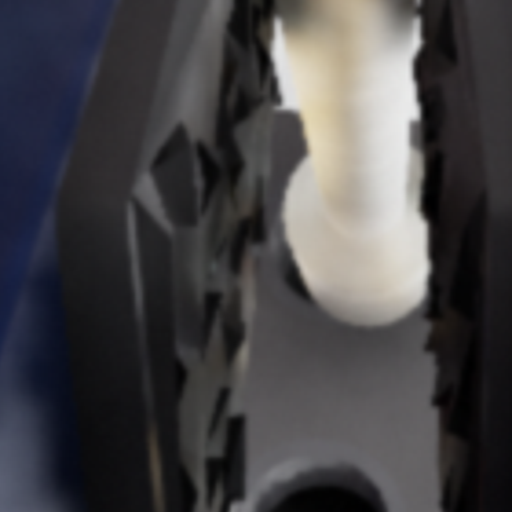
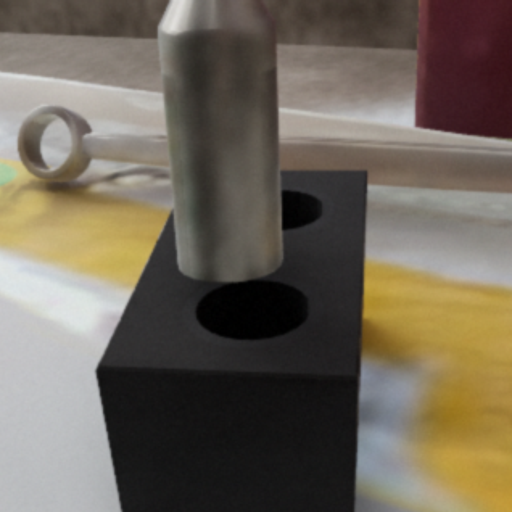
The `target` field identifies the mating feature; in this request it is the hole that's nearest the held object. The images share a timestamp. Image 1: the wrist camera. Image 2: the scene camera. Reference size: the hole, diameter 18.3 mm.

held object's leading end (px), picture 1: (369, 259)
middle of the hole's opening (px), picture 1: (342, 239)
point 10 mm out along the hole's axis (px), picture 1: (340, 216)
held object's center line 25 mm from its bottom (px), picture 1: (363, 228)
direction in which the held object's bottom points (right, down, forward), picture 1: [-0.04, 0.25, 0.97]
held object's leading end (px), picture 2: (230, 264)
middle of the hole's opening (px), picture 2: (252, 308)
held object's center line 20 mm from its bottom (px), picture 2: (224, 139)
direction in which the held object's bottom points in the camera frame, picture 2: [0.04, 0.89, 0.45]
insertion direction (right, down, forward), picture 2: [0.06, 0.83, 0.56]
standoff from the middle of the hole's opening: 6 mm
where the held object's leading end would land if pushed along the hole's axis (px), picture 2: (232, 295)
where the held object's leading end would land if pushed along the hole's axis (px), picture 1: (369, 271)
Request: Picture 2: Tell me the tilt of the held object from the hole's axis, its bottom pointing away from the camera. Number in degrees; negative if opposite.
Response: -8
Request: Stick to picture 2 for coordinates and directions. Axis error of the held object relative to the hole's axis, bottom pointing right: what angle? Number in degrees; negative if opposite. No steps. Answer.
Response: -1
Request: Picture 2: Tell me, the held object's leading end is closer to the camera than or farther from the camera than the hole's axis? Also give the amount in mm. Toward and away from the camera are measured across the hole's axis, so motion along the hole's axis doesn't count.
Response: 5 mm farther
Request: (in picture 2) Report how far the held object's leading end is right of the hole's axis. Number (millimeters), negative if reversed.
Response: -3
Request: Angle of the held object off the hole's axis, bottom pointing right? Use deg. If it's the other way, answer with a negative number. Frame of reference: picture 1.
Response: 1
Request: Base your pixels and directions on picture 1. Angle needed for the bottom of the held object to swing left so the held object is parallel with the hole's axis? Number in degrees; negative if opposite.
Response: 1
